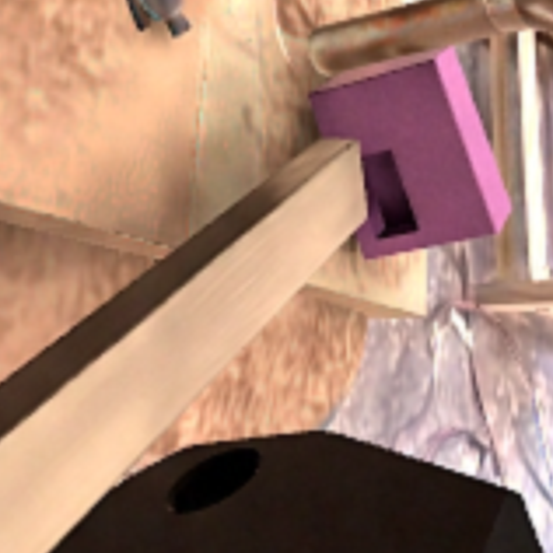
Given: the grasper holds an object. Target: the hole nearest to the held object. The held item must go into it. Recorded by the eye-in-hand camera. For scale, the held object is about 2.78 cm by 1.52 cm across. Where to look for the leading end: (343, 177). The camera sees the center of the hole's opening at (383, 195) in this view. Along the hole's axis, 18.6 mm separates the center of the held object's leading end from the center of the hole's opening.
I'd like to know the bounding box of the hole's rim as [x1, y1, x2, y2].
[348, 149, 419, 240]
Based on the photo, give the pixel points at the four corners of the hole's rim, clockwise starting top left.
(348, 159), (390, 149), (419, 231), (376, 240)
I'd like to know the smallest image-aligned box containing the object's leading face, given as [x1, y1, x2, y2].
[319, 138, 368, 217]
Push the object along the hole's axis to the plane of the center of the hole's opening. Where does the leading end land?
(362, 160)
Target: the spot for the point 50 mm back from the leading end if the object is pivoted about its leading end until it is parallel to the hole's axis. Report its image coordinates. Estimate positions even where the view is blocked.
(284, 233)
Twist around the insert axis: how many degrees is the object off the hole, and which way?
13°, clockwise
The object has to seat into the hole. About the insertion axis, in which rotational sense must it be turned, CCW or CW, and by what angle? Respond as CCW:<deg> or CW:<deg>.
CCW:13
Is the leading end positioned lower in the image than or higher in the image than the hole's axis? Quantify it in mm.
Higher, 12 mm
